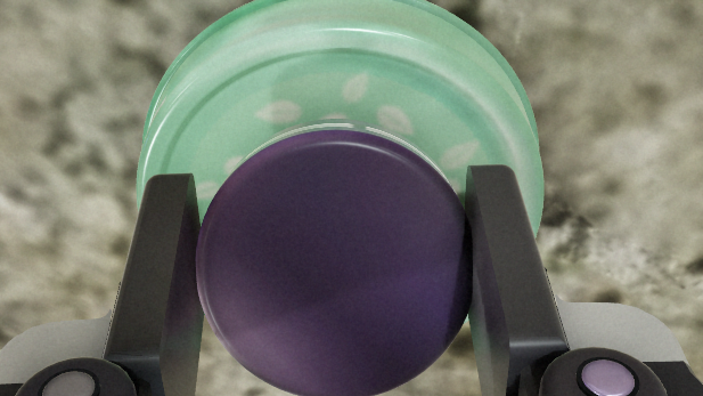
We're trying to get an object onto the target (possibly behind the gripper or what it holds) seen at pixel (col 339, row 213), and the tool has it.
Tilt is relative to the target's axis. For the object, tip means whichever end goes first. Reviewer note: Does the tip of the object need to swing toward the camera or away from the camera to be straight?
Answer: The tip needs to swing 22° toward the camera.
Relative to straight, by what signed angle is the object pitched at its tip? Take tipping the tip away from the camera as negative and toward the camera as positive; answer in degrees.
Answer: -22°
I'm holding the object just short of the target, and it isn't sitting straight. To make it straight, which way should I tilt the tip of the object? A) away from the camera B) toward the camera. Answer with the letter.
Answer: B
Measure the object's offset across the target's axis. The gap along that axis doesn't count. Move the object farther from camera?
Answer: Yes
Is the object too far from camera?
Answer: No
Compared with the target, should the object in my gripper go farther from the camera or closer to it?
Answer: It should go farther from the camera.
